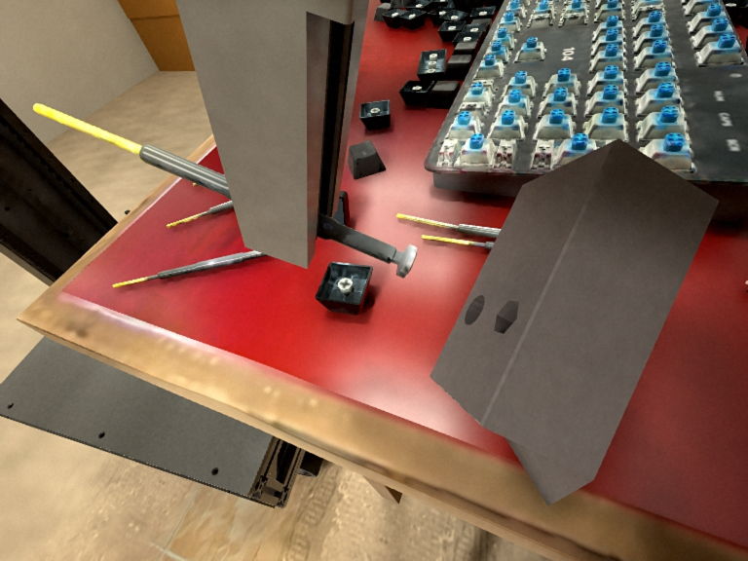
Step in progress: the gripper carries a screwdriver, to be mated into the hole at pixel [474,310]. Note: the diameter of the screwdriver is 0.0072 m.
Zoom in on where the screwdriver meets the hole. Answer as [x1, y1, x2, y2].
[240, 90, 570, 420]
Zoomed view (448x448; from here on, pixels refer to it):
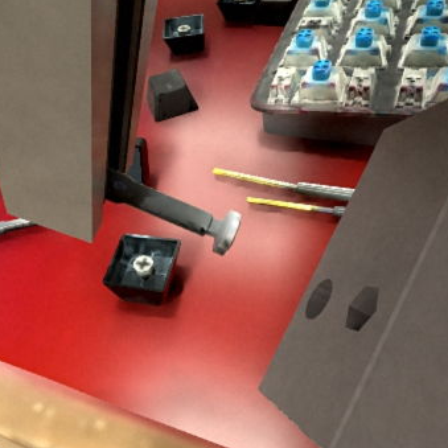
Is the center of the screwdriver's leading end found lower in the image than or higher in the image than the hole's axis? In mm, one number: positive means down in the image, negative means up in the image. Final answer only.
-2.7
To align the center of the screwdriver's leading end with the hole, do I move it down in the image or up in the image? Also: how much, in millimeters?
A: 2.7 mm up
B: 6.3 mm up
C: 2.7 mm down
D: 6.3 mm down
C
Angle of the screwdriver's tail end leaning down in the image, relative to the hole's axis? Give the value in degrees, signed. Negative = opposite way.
+5
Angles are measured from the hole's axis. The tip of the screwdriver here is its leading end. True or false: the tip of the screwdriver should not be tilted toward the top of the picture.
True
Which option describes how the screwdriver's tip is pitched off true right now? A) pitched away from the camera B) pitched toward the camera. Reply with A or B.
B
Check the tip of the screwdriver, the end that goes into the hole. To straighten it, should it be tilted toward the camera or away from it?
Away from it
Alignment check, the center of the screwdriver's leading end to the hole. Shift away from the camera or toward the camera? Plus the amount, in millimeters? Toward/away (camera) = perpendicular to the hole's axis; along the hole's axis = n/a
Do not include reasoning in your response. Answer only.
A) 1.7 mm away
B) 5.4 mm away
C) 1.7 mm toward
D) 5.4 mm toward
B
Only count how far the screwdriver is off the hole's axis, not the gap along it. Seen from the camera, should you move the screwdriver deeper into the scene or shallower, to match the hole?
Deeper
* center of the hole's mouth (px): [318, 299]
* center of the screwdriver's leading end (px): [233, 235]
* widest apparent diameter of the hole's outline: 46 px
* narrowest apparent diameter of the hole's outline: 18 px
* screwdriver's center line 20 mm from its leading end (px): [113, 185]
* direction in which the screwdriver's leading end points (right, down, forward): [0.92, 0.38, 0.07]
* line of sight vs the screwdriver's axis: 82°
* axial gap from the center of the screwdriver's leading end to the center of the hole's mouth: 19.3 mm
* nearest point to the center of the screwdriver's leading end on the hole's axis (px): [220, 247]
